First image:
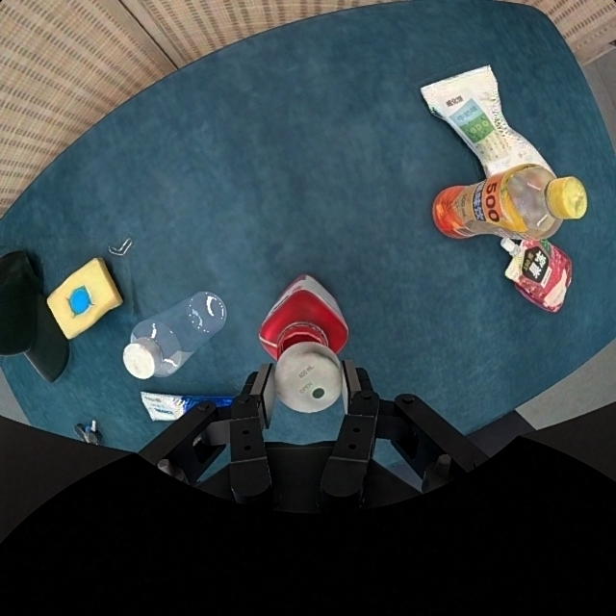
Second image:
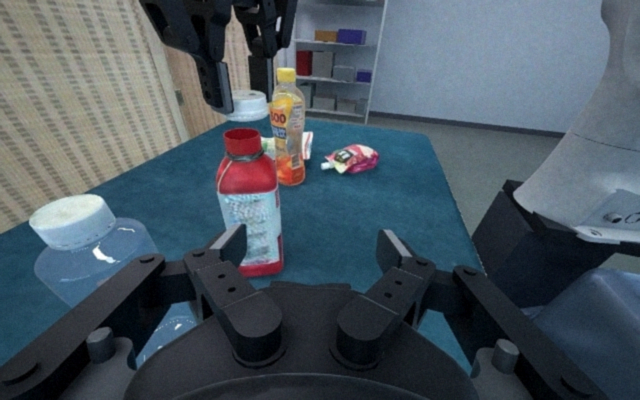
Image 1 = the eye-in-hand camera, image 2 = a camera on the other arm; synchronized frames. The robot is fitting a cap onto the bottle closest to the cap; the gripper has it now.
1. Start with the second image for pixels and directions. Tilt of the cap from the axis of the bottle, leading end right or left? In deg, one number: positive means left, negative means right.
-1
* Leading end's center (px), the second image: [245, 114]
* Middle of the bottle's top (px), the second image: [241, 133]
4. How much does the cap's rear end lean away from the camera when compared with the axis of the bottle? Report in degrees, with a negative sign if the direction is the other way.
-1
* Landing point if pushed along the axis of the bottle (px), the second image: [248, 133]
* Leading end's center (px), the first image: [308, 371]
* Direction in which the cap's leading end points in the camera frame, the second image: [-0.04, 0.80, 0.60]
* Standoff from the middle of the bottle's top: 17.8 mm
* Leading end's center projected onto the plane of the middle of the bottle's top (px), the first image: [308, 360]
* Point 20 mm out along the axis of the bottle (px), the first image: [300, 368]
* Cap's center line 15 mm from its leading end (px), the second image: [243, 97]
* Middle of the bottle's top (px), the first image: [301, 355]
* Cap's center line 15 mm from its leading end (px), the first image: [308, 382]
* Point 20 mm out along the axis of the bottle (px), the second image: [238, 112]
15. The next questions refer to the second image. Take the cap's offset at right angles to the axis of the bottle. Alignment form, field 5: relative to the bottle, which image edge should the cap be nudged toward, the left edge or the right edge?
Left edge
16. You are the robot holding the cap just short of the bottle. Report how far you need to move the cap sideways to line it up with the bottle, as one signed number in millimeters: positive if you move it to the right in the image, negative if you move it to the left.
-5.9 mm
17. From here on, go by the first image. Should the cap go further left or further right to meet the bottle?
left
